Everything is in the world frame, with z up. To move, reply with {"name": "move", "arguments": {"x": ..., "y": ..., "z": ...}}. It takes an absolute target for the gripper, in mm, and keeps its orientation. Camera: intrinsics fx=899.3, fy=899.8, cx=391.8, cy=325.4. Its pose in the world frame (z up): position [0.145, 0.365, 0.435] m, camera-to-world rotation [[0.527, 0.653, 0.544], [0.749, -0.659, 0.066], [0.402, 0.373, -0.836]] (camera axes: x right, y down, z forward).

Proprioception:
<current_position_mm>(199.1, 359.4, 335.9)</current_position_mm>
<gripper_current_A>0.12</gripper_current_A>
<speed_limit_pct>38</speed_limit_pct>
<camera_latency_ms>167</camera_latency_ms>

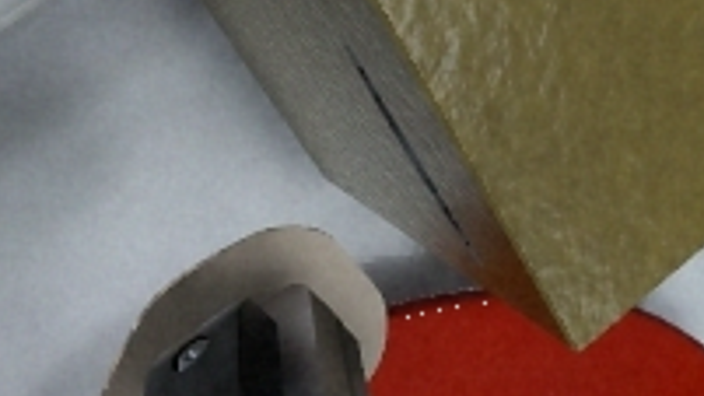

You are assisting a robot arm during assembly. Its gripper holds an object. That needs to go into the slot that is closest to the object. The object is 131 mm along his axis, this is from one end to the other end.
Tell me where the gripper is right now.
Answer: (199.1, 359.4, 335.9)

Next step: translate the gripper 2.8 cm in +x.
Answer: {"name": "move", "arguments": {"x": 227.1, "y": 359.4, "z": 335.9}}
